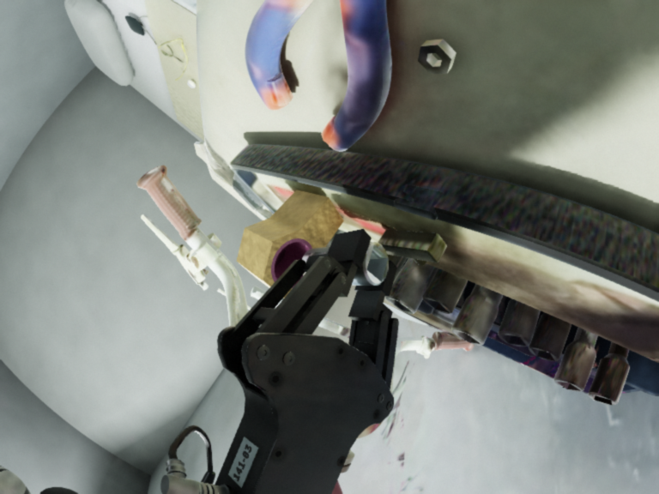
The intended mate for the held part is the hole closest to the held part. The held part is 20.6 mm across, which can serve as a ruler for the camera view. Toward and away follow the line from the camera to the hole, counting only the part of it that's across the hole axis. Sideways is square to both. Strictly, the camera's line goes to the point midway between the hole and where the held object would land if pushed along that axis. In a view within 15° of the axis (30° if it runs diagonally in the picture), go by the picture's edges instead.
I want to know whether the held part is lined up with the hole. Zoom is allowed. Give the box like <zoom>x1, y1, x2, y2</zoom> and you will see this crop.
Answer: <zoom>250, 210, 400, 360</zoom>
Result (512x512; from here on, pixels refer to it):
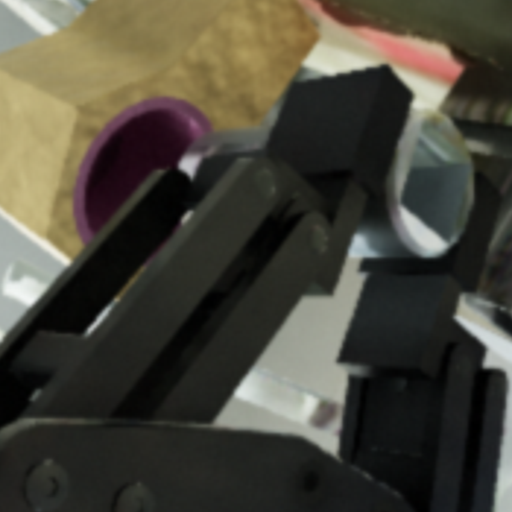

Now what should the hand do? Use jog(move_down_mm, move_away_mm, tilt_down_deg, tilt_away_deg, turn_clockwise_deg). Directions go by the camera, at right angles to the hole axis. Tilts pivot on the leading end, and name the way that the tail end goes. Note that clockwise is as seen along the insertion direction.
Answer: jog(4.6, -8.1, 19, 9, 0)
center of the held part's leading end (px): (219, 191)
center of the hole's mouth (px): (150, 184)
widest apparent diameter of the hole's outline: 158 px
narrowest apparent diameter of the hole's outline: 116 px
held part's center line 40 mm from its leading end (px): (407, 184)
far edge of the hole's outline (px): (199, 210)
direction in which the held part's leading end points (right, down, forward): [-0.70, 0.07, 0.71]
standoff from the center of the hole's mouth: 7.3 mm
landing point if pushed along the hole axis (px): (192, 177)
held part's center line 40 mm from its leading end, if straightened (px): (398, 281)
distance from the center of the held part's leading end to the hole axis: 9.3 mm
